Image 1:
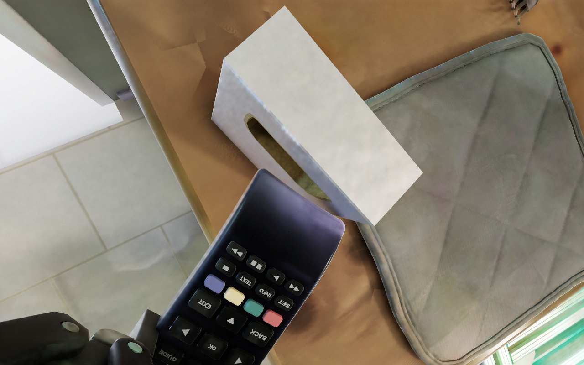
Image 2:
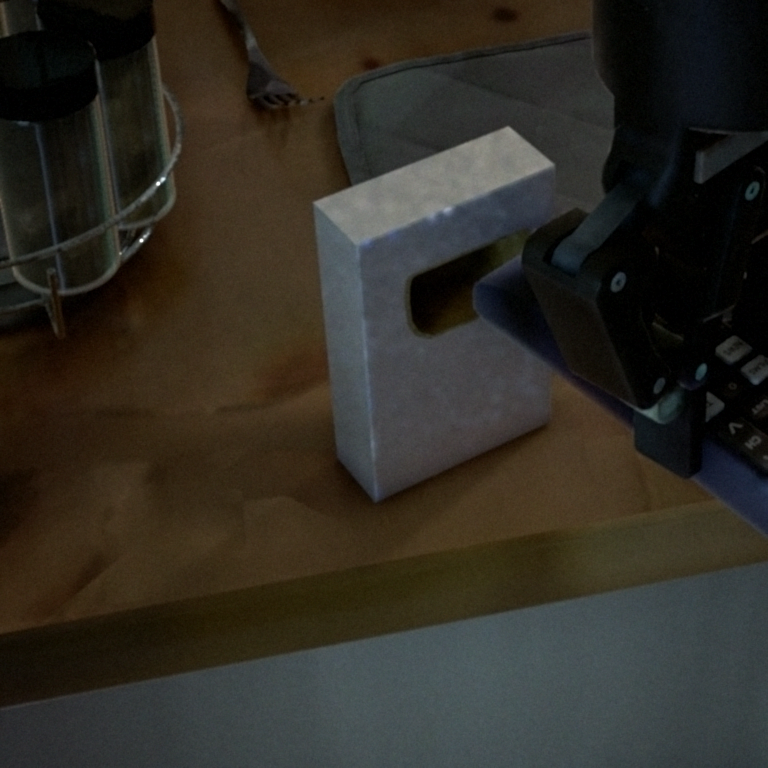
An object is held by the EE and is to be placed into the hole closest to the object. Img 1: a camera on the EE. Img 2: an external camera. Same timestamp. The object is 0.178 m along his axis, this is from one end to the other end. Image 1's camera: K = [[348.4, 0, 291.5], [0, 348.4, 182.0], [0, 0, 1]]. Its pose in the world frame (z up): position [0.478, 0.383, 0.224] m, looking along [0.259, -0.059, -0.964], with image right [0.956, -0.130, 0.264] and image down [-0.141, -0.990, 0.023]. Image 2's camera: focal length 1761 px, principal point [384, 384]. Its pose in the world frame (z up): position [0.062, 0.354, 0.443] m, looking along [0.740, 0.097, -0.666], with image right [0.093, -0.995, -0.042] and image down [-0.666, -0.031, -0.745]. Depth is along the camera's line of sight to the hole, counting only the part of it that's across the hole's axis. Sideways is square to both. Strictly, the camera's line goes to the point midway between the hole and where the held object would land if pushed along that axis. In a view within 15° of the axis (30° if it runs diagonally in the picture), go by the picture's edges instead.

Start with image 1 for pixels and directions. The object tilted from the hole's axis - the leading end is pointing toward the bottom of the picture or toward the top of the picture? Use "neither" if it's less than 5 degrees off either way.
up
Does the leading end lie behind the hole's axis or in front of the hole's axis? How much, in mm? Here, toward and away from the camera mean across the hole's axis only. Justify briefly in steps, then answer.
Image 1: leading end at [303, 193], hole at [283, 159]
Image 2: leading end at [515, 265], hole at [468, 287]
Let g be the gap along the axis, d the offset away from image 1's camera, and s the offset downward in image 1
s ≈ 16.3 mm
In image 1 it looks 3.8 mm out along the axis: 0.98 g + 0.2 d - 0.01 s = 3.8
In image 2 it looks 6.3 mm out along the axis: 0.75 g + 0.61 d + 0.25 s = 6.3
Solving: g = 4.4 mm, d = -1.8 mm
=> in front, 1.8 mm
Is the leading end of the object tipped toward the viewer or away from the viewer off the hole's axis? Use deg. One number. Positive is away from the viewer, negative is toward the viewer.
-10
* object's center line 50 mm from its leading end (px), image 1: [235, 291]
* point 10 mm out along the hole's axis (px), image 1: [266, 176]
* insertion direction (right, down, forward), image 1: [0.70, -0.70, 0.17]
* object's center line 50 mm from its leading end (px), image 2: [628, 350]
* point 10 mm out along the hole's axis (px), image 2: [484, 303]
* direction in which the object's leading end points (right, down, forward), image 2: [-0.68, -0.57, 0.47]
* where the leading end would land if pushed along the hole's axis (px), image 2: [507, 259]
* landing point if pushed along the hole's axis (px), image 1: [311, 186]
